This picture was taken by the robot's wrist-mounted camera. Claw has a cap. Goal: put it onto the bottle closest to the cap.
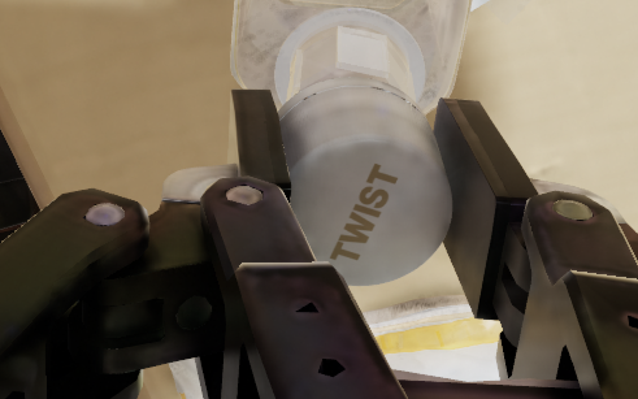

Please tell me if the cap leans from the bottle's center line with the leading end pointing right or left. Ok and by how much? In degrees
8° left
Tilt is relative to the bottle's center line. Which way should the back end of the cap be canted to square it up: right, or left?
It should be canted left.
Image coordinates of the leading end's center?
(347, 154)
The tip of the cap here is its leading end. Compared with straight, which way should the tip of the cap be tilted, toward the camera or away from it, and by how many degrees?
Toward the camera, 2°
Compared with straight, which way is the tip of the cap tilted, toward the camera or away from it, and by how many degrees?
Away from the camera, 2°
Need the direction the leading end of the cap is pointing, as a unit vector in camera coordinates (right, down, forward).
[0.02, -0.36, 0.93]
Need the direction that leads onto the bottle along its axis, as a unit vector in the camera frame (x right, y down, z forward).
[0.15, -0.40, 0.90]
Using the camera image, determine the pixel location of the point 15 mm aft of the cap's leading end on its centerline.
(359, 196)
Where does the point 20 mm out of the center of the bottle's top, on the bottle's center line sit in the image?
(349, 175)
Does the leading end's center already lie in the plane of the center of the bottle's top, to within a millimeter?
no
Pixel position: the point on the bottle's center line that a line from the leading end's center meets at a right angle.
(348, 153)
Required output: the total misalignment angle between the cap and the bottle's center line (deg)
8
